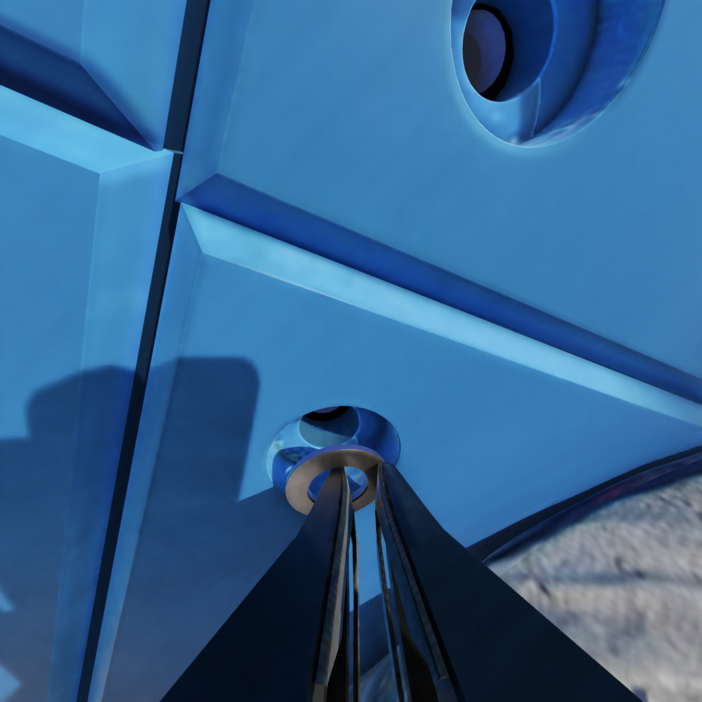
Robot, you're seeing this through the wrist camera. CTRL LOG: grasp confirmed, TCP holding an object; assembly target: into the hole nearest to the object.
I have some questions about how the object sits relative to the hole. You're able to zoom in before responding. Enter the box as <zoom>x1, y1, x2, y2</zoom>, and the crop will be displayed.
<zoom>190, 340, 450, 600</zoom>
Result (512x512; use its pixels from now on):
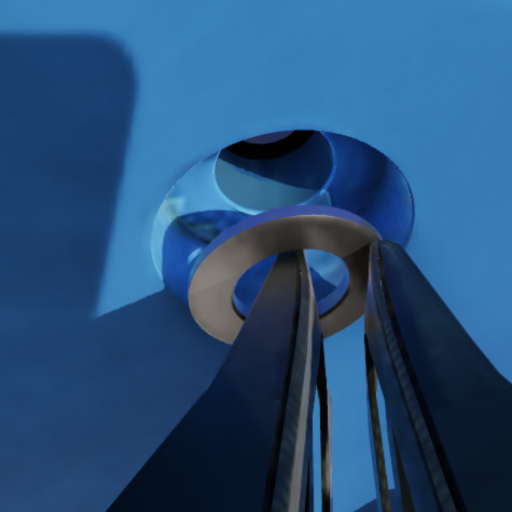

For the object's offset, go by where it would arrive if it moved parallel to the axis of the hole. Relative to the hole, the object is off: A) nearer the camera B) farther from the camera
B

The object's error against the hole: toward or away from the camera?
Away

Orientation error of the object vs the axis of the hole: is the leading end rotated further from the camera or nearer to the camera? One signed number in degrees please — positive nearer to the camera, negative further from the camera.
3

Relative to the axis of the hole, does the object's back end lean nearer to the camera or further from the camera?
Further

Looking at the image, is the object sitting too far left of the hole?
Yes

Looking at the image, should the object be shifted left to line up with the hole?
No

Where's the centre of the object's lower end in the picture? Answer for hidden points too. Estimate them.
(289, 274)

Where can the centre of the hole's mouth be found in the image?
(287, 235)

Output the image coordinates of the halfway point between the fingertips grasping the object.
(336, 282)

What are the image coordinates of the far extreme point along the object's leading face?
(299, 332)

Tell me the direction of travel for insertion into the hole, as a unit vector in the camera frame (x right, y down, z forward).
[-0.17, -0.47, 0.86]

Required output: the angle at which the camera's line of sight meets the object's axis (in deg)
54°

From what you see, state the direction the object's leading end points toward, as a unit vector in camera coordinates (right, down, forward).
[-0.19, -0.52, 0.83]

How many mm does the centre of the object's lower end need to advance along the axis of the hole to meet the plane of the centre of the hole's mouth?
4 mm

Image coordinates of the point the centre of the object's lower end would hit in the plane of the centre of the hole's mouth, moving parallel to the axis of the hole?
(286, 253)

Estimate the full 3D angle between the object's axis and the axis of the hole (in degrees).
3°

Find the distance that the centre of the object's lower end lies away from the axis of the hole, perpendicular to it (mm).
4 mm
